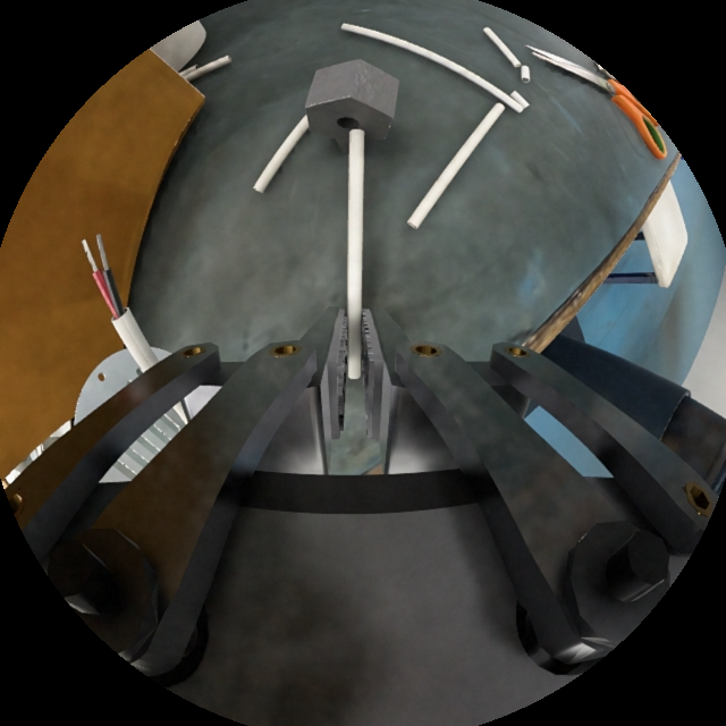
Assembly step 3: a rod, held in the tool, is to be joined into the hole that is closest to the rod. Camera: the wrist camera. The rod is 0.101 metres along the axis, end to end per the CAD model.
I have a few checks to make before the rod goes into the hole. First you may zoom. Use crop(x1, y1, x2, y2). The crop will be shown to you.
crop(310, 80, 430, 200)
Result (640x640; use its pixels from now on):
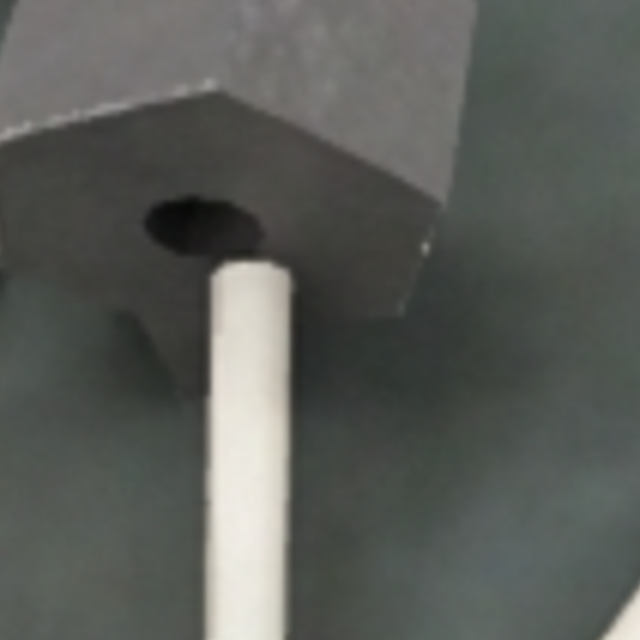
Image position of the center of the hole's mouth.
[203, 229]
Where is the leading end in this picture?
[252, 276]
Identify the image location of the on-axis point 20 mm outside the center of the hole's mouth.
[158, 464]
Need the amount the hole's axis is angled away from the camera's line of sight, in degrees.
56.6 deg
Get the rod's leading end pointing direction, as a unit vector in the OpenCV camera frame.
[0.02, -0.90, -0.43]
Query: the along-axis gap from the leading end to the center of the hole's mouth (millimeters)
2.0 mm
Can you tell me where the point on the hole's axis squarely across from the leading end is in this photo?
[199, 250]
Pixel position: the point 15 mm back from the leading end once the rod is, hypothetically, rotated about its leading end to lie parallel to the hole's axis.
[220, 449]
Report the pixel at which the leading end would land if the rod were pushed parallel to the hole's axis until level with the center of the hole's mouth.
[256, 255]
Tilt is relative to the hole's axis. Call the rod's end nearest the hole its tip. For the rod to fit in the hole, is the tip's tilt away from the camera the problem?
No
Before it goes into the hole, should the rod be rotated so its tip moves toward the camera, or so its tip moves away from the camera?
It should be rotated so its tip moves away from the camera.
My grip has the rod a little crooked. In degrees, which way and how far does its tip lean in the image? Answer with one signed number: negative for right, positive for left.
7.8°
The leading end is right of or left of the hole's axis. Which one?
right
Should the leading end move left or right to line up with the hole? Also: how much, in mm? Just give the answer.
left, 3.9 mm
